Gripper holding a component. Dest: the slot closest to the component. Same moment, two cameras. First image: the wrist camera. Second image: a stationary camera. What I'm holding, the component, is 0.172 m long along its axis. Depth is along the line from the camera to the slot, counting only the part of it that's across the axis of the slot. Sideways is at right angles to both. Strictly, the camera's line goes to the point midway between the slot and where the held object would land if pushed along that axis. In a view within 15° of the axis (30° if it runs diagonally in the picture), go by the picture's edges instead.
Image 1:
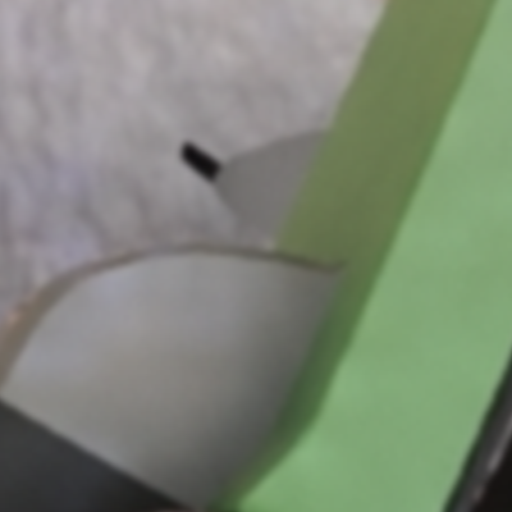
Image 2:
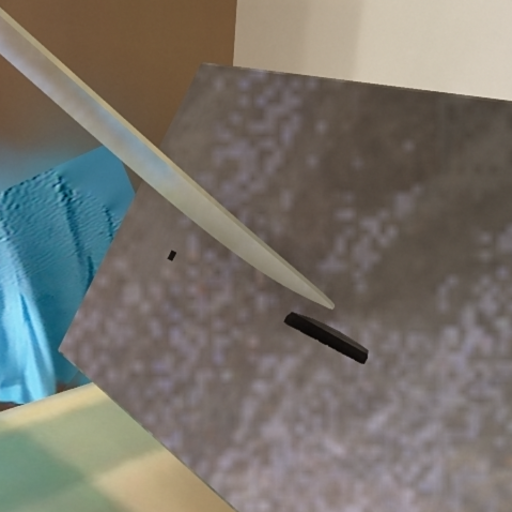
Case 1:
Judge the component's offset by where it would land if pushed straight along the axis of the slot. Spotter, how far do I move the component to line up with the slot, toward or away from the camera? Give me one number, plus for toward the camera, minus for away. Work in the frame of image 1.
-1.8 mm
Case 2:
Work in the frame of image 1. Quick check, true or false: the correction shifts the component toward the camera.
False
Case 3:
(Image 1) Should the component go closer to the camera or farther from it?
Farther
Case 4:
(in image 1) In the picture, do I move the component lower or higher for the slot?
Move it higher in the picture.
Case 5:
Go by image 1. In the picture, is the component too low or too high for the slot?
It's too low in the picture.
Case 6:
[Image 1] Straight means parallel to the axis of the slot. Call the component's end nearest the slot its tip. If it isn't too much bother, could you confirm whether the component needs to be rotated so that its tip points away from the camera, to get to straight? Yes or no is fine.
No
